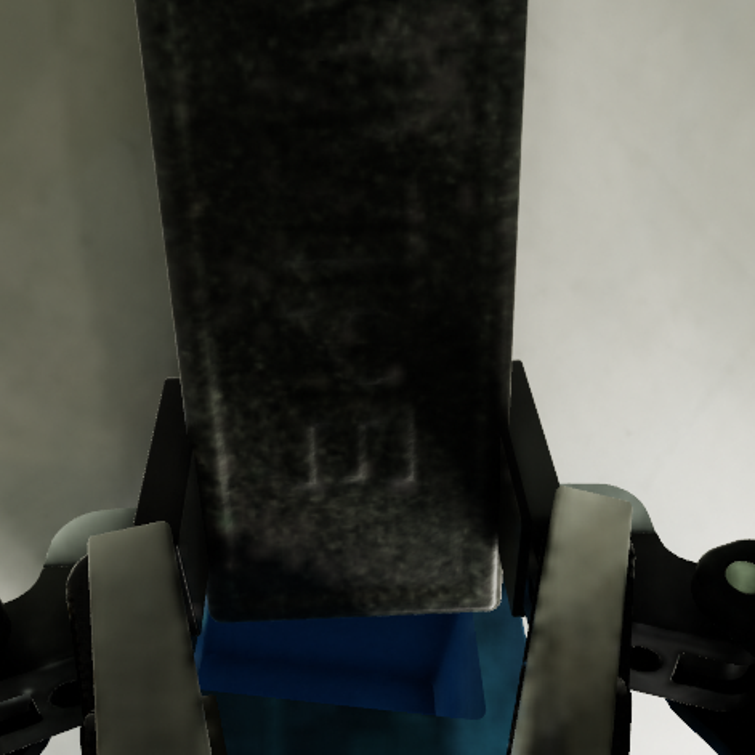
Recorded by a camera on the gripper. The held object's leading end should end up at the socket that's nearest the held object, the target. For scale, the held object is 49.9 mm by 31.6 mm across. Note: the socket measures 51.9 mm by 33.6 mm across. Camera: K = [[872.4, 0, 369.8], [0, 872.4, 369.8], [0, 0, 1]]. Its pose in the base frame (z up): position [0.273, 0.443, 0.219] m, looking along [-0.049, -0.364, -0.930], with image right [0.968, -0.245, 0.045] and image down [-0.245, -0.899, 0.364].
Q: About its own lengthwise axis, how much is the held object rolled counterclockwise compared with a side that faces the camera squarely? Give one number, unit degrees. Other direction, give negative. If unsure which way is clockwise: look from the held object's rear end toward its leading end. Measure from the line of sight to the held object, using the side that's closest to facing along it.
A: 0

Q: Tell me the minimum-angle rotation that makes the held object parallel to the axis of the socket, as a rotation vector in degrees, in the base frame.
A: [9, -2, -12]

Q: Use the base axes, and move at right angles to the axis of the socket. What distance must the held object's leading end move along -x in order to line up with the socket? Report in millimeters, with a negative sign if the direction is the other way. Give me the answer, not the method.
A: +1

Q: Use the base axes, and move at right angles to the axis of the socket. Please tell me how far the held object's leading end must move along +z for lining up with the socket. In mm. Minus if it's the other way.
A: +5
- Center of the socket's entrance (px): [342, 627]
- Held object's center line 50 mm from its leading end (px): [344, 312]

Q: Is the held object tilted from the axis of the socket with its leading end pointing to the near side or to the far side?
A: Near side

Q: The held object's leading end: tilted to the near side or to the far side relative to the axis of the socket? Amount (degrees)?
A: Near side, 7 deg

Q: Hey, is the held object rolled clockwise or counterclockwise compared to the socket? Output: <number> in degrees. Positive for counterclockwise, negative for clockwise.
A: +1

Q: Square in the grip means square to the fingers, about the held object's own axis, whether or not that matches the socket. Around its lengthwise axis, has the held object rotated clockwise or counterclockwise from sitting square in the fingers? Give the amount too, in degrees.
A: 0 deg

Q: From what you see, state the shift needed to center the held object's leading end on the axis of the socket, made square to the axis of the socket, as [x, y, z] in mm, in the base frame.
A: [-0.7, -0.8, 5.1]
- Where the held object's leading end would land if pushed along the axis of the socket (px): [344, 606]

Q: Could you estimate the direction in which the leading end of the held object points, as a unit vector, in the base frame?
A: [-0.22, -0.97, -0.04]

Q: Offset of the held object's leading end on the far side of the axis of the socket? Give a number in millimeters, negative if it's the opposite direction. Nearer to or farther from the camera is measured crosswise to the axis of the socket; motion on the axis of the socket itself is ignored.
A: +5

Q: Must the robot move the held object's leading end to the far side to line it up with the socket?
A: No
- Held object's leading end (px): [354, 566]
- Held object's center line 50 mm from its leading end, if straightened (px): [410, 338]
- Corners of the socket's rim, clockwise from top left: [215, 545], [467, 578], [487, 721], [187, 688]
